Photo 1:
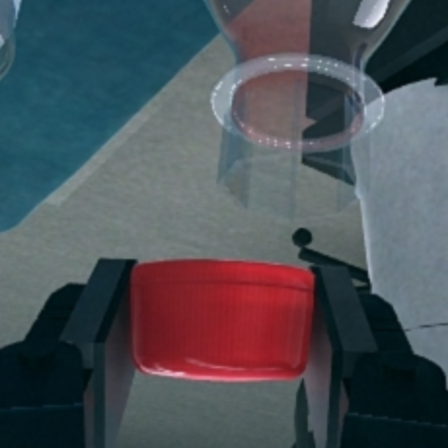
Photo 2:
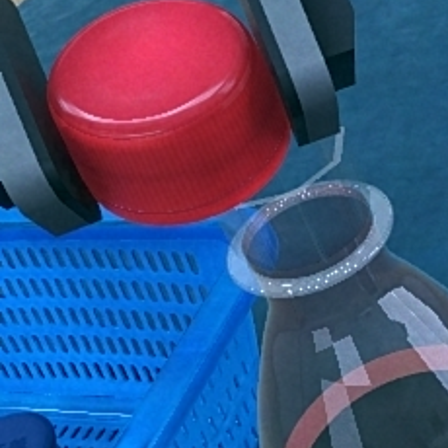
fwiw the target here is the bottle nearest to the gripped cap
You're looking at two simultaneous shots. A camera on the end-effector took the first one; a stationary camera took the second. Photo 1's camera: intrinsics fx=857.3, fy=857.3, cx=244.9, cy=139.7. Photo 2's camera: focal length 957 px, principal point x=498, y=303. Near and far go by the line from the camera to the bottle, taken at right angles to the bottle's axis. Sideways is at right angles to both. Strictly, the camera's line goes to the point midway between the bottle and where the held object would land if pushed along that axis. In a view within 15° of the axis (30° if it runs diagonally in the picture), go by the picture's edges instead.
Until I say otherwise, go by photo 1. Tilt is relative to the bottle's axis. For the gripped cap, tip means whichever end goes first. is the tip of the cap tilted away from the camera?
no

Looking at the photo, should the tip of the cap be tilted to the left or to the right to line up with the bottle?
To the right.

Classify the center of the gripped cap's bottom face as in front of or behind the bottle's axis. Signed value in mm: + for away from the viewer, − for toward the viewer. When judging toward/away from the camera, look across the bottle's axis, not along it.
8.3
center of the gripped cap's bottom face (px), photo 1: x=223, y=271
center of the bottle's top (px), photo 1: x=292, y=189
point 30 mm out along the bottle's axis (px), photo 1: x=283, y=360
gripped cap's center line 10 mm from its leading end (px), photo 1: x=221, y=329
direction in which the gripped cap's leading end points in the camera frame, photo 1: [0.03, -0.96, 0.27]
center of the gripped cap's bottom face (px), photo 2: x=189, y=146
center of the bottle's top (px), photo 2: x=274, y=159
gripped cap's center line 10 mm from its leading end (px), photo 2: x=166, y=99
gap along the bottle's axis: 12.7 mm
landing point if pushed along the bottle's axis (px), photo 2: x=223, y=210
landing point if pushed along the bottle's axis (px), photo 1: x=229, y=206

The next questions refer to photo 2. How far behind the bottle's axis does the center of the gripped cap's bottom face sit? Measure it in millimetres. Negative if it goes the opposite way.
-8.0

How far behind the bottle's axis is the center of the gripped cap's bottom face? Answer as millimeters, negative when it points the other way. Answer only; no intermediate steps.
-8.0

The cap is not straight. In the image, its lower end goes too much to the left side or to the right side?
left

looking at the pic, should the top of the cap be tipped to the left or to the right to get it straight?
left
